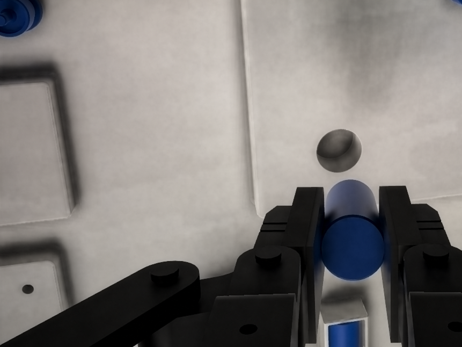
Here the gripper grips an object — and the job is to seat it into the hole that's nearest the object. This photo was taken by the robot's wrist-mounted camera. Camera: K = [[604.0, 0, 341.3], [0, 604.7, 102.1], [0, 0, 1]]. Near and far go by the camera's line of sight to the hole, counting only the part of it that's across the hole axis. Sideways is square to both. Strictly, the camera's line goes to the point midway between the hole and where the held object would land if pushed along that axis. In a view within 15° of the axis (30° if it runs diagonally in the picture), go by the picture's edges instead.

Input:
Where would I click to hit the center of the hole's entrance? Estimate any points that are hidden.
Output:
[339, 151]

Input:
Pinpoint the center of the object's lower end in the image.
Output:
[350, 204]

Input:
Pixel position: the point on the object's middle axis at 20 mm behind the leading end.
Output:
[351, 219]

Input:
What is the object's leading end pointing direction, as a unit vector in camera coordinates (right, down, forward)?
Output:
[0.00, -0.04, 1.00]

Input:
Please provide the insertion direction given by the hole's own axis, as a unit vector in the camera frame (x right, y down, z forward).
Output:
[-0.22, -0.29, 0.93]

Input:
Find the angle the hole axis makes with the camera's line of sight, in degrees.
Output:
25

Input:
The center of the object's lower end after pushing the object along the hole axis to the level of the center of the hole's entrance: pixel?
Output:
[329, 163]

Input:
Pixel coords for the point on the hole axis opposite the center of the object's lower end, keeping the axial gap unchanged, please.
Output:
[362, 189]

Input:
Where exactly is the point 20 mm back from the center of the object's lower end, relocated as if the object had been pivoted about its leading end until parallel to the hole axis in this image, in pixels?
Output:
[367, 235]

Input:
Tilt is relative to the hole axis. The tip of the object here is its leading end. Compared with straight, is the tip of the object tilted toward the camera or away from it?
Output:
The tip is tilted 19° away from the camera.

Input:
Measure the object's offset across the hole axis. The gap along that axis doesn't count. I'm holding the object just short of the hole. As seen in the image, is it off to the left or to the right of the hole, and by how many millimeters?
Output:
To the left, 5 mm

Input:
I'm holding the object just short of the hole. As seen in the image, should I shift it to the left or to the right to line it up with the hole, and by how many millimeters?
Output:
To the right, 5 mm

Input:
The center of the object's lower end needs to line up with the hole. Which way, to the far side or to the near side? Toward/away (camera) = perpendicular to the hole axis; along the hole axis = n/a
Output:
Near side

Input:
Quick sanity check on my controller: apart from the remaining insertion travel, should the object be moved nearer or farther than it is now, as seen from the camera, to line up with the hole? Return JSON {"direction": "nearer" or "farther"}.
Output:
{"direction": "nearer"}

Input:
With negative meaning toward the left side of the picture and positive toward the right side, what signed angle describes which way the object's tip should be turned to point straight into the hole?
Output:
-5°
